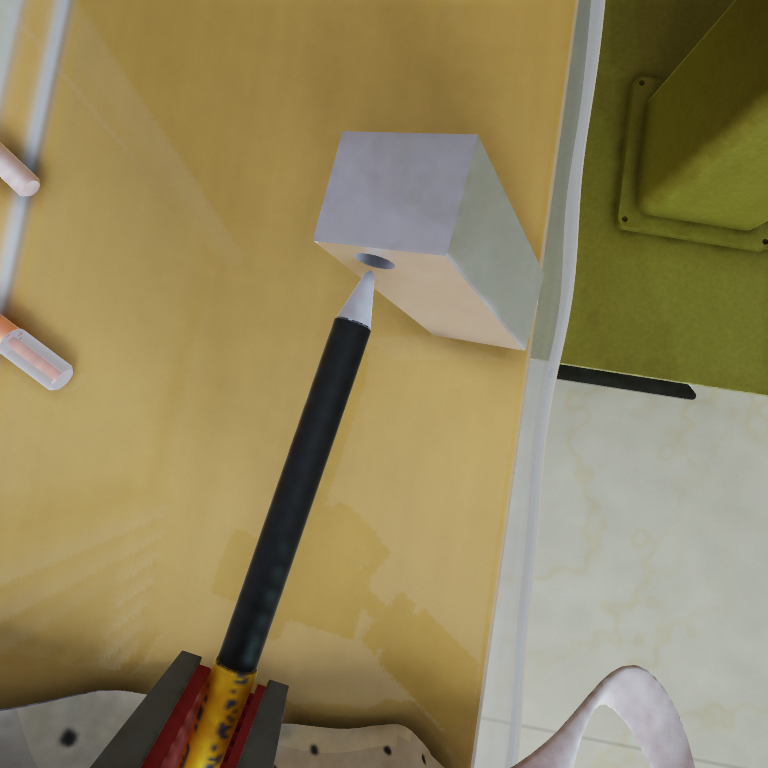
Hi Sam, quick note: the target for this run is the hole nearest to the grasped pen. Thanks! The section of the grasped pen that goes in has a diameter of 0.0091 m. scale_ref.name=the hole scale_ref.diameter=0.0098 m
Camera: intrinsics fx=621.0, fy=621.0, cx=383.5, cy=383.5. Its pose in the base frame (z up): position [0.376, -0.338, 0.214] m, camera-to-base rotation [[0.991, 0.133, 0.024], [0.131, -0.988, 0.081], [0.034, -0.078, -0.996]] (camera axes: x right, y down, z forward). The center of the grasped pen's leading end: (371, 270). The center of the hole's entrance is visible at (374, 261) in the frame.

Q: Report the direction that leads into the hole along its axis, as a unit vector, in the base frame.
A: [0.12, 0.99, 0.00]
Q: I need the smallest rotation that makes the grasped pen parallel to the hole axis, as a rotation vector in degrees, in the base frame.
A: [0, 0, 4]
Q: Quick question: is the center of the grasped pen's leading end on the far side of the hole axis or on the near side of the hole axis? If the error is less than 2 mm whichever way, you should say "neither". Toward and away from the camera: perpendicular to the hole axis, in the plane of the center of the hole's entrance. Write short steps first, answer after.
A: Leading end at (371, 270), hole at (374, 261)
Gap along the axis ≈ 1.5 mm
Pushed straight in, it lands at (372, 264)
Its miss has a component of 3.6 px to the far side
Scale that way ≈ 1.14 px/mm
Offset = 3.6 / 1.14 = 3.2 mm
Final answer: far side
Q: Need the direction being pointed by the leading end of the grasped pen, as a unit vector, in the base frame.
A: [0.19, 0.98, 0.00]
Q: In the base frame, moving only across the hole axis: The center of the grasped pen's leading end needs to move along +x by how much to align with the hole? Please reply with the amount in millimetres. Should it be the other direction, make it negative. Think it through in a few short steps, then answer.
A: Move right ≈ 0.3 mm, along [0.99, -0.12, -0.05]
Move to the far side ≈ -3.2 mm, along [-0.05, 0.01, -1.00]
x: 0.3 × 0.99 + -3.2 × -0.05 = 0.5 mm
Final answer: 0.5
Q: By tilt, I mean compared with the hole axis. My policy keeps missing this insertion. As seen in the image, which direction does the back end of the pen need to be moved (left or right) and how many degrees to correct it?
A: Right, 4 degrees
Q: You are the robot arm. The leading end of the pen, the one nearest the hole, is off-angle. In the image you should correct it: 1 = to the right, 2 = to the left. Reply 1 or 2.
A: 2
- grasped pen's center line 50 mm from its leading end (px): (302, 472)
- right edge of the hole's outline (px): (395, 267)
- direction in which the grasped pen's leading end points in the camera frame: [0.31, -0.95, 0.08]
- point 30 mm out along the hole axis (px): (341, 386)
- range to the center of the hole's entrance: 14.7 cm
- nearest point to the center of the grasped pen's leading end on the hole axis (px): (373, 267)
